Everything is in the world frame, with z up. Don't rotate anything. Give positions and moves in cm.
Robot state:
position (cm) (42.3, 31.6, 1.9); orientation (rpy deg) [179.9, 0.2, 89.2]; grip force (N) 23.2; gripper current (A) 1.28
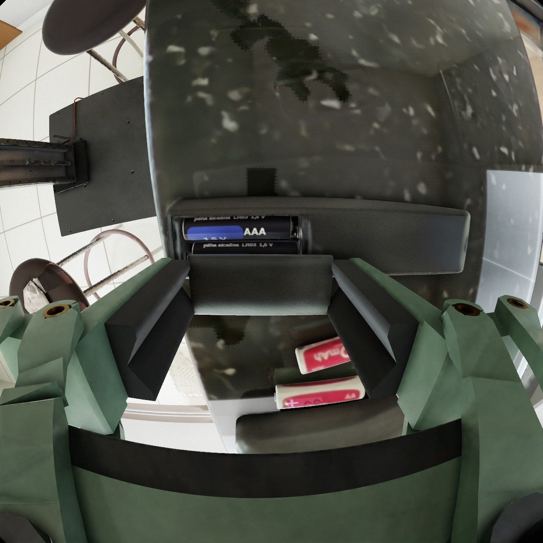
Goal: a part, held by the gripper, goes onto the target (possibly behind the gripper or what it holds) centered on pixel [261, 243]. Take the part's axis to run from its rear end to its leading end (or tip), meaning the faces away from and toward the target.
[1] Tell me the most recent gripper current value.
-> 1.28 A
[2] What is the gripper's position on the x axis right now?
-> 42.3 cm
